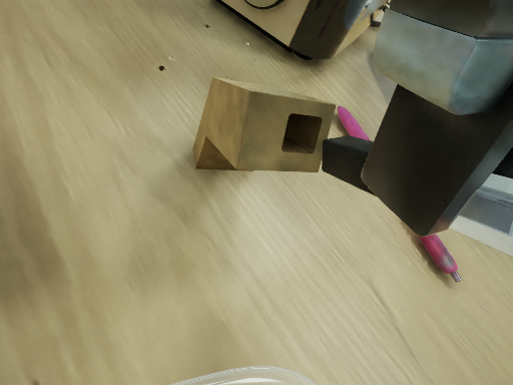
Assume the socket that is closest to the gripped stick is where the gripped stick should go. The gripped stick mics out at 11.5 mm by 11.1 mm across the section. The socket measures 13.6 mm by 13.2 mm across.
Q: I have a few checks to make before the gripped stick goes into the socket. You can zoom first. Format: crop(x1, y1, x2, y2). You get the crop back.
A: crop(260, 70, 390, 200)
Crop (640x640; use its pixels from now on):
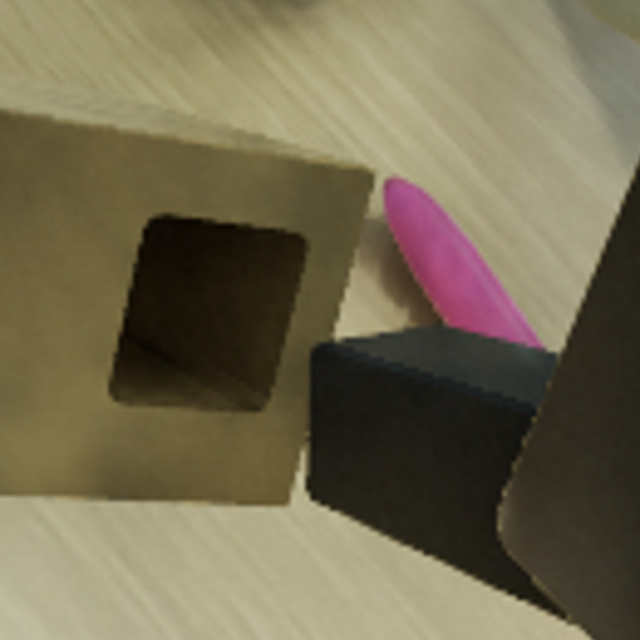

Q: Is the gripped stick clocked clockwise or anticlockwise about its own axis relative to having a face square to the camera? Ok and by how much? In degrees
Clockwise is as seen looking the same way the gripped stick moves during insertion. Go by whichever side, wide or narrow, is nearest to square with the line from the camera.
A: 24° anticlockwise

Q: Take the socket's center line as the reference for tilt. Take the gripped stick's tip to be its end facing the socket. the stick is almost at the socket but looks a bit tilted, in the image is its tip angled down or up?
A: its tip is angled down.

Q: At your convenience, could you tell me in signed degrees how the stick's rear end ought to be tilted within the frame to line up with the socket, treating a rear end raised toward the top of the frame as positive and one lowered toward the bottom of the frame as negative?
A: -5°

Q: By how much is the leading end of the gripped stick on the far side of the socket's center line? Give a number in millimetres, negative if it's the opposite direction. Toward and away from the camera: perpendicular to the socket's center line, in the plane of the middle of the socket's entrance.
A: 9.8

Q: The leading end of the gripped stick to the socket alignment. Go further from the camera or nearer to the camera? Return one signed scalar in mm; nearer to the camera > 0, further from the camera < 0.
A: 9.8

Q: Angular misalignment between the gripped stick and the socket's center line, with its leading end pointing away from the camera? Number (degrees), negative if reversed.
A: 2

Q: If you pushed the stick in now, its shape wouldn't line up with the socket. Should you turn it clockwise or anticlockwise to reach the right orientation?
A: Turn it clockwise.

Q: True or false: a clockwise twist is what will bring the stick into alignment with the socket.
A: True

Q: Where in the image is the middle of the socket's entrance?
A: [209, 318]

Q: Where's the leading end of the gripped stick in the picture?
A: [371, 410]

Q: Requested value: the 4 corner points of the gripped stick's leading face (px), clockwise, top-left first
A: [302, 340], [443, 319], [434, 474], [298, 501]

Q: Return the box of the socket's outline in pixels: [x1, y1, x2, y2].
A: [104, 211, 312, 414]

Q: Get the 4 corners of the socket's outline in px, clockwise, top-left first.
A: [145, 211], [312, 233], [266, 414], [104, 403]

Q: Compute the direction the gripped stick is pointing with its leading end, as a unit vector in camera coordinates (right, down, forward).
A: [-0.37, -0.33, 0.87]

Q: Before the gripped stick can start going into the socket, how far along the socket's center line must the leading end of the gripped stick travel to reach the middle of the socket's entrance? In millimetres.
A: 8.3 mm

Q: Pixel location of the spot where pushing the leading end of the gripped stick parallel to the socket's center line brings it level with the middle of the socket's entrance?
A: [304, 375]

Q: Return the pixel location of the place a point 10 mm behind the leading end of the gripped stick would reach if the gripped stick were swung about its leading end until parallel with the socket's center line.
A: [464, 459]

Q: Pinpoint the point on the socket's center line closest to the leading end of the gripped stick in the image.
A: [272, 350]

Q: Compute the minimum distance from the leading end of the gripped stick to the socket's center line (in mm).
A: 9.8
